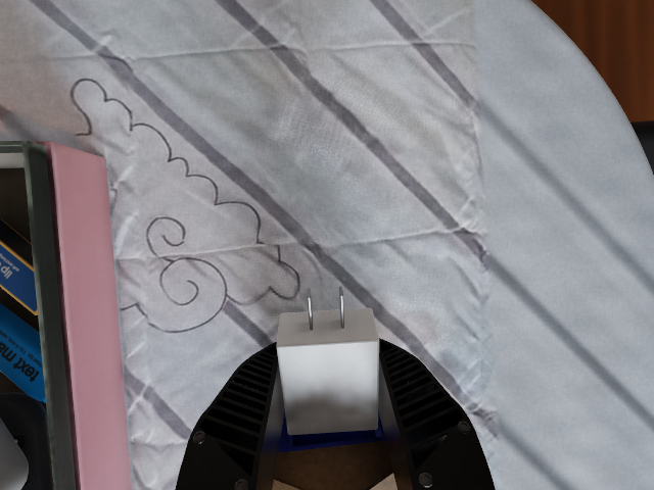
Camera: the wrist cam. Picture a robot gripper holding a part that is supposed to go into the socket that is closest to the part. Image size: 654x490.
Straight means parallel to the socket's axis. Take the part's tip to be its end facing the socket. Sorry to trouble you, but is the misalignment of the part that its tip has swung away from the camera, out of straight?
Yes

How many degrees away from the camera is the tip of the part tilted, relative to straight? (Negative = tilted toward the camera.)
9°

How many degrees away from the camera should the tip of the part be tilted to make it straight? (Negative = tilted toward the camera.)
-9°

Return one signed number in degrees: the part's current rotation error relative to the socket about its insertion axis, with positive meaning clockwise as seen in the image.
3

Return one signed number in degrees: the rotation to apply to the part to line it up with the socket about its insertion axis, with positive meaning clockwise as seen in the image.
-3
